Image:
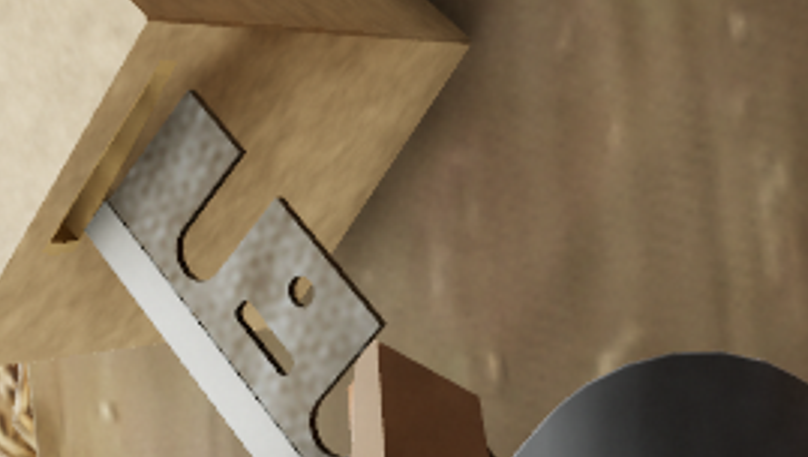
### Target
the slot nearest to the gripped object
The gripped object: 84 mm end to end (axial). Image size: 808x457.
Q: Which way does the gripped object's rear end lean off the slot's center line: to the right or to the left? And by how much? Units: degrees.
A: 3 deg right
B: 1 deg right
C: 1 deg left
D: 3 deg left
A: D

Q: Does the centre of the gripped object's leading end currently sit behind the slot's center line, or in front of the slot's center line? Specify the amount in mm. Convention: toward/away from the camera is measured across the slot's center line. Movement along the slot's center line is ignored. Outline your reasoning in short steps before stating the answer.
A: Leading end at [139, 161], slot at [112, 160]
Gap along the axis ≈ 1.2 mm
Pushed straight in, it lands at [134, 155]
Its miss has a component of 10.7 px away from the viewer
Scale that way ≈ 4.3 px/mm
Offset = 10.7 / 4.3 = 2.5 mm
Answer: 2.5 mm behind

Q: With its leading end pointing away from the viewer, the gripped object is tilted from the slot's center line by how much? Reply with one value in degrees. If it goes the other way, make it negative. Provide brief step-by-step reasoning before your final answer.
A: If it were straight, the gripped object would be seen about 58° from end-on
It's seen about 63° from end-on
Its rear end leans 63 - 58 = 5° away from the viewer, so its leading end points toward the viewer
Answer: -5

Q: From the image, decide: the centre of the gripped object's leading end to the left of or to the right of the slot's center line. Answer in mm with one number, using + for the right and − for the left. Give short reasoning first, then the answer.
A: Leading end at [139, 161], slot at [112, 160]
Gap along the axis ≈ 1.2 mm
Pushed straight in, it lands at [134, 155]
Its miss has a component of 19.8 px to the right
Scale that way ≈ 8.16 px/mm
Offset = 19.8 / 8.16 = 2.4 mm
Answer: +2.4

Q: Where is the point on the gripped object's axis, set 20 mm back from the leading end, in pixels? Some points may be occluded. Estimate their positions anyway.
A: [232, 279]

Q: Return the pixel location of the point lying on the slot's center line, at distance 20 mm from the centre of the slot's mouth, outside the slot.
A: [208, 269]

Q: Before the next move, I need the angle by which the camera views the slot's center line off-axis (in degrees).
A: 58

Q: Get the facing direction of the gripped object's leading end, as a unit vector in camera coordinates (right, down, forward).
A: [-0.60, -0.69, 0.41]
